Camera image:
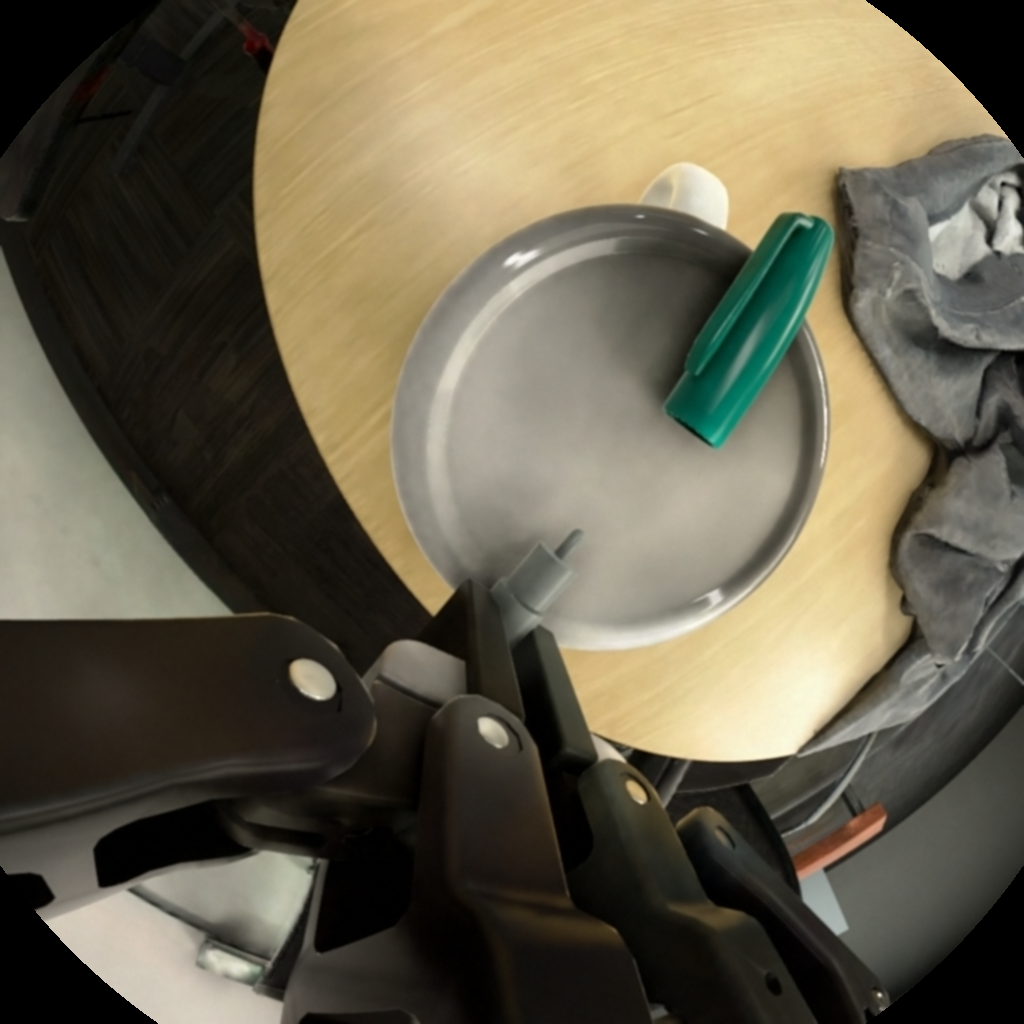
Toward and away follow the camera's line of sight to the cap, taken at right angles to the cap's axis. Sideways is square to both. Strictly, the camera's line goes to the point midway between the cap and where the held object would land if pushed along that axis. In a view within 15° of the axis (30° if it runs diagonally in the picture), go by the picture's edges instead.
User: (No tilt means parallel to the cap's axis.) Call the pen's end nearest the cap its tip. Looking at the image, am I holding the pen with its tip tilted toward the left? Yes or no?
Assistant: No

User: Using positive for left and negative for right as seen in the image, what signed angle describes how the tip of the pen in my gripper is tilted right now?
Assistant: -3°

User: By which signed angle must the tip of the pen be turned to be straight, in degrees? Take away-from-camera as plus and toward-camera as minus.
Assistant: -11°

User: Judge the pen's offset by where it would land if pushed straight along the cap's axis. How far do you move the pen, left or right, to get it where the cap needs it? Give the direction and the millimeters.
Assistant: 5 mm right
